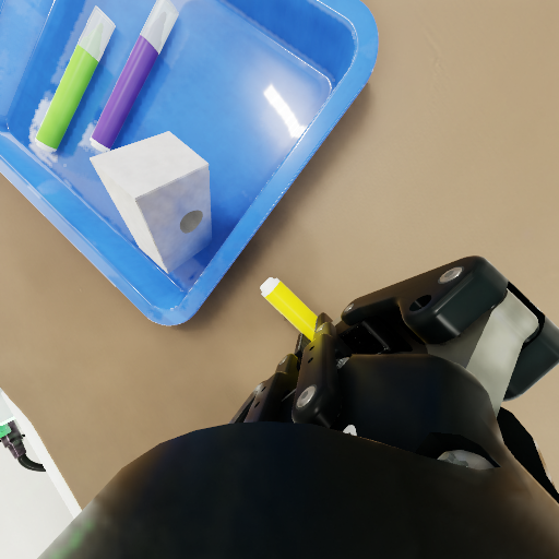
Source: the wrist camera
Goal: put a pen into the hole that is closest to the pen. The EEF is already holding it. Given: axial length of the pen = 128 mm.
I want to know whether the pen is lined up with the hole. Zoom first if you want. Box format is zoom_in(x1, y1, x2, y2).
zoom_in(100, 160, 320, 380)
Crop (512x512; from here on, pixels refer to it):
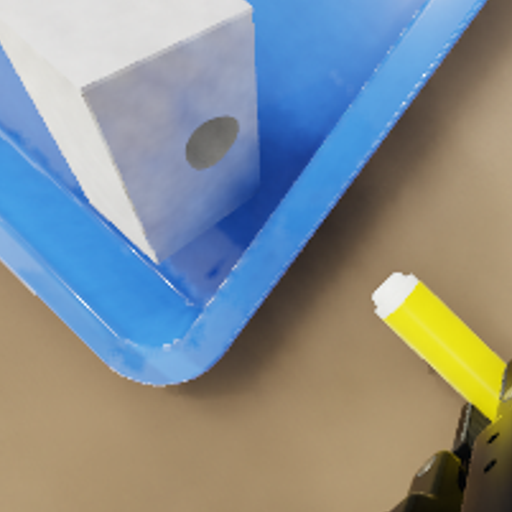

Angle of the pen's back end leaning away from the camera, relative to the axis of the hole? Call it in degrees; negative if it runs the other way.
13

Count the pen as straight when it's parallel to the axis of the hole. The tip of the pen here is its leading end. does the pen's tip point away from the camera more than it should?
no

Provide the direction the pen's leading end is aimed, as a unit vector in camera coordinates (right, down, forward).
[-0.72, -0.69, -0.11]

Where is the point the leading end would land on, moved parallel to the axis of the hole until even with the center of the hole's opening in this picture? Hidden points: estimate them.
(215, 138)

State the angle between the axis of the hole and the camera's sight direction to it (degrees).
58

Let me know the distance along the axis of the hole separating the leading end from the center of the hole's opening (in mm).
67

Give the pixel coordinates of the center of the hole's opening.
(212, 142)

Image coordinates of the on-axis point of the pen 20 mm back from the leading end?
(433, 332)

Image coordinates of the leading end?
(383, 284)

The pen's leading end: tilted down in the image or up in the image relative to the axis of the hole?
Up

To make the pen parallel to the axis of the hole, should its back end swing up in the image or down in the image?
Up
